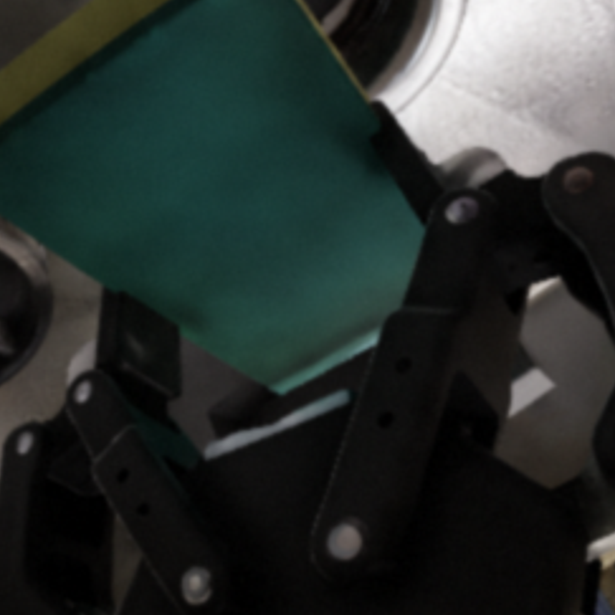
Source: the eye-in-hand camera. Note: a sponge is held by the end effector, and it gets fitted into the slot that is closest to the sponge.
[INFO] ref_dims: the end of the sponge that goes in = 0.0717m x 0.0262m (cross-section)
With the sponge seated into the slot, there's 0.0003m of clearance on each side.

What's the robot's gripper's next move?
Tilt the sponge's back end 5° down in the image, pivoting on its leading end. Twist it 4° counterclockwise, as seen from its back end. Shift the sponge 31.6 mm down in the image and 11.1 mm farther from the camera. Then slide it straight in.
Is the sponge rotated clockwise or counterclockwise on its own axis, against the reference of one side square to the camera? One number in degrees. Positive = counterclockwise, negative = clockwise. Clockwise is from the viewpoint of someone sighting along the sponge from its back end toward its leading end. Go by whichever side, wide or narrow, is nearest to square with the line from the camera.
-19
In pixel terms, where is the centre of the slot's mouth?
(302, 389)
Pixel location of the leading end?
(366, 309)
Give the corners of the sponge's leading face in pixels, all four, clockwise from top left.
(260, 331), (450, 219), (486, 282), (281, 397)
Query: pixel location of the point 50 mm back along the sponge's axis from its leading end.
(287, 233)
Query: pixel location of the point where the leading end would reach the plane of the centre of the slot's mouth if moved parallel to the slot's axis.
(375, 315)
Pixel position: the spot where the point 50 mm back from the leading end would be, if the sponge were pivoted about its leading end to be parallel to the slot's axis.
(281, 250)
